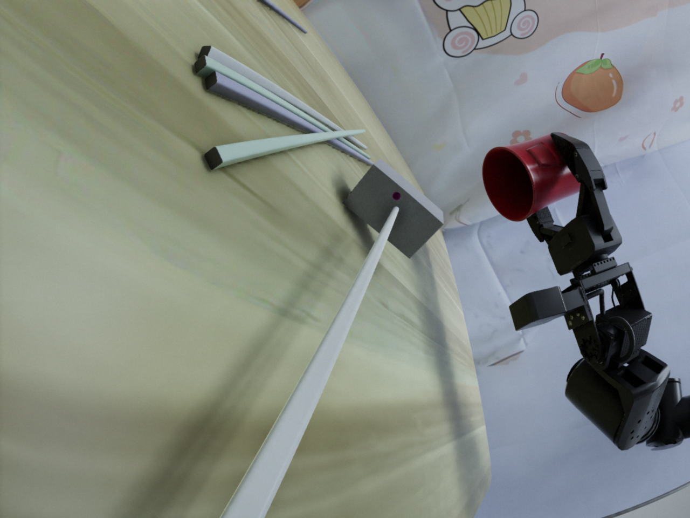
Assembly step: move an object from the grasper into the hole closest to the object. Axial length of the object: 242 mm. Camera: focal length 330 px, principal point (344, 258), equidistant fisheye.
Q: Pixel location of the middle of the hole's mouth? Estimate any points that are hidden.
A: (396, 196)
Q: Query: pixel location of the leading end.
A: (396, 208)
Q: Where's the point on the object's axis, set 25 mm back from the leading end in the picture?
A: (391, 219)
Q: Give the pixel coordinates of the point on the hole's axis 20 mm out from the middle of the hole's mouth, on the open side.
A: (393, 203)
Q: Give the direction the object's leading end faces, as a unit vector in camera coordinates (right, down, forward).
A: [0.27, -0.41, 0.87]
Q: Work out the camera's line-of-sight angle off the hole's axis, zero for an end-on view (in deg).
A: 15
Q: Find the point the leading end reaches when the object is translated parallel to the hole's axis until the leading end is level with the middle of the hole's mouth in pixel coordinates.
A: (397, 206)
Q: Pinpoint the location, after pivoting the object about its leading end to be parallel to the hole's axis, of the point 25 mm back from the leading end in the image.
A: (391, 220)
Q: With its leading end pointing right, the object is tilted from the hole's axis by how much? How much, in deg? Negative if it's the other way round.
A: 1
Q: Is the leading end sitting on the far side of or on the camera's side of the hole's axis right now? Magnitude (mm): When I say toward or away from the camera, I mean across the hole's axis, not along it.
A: 6.9 mm to the far side
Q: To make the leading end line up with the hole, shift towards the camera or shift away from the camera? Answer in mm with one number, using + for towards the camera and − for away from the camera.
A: 6.9
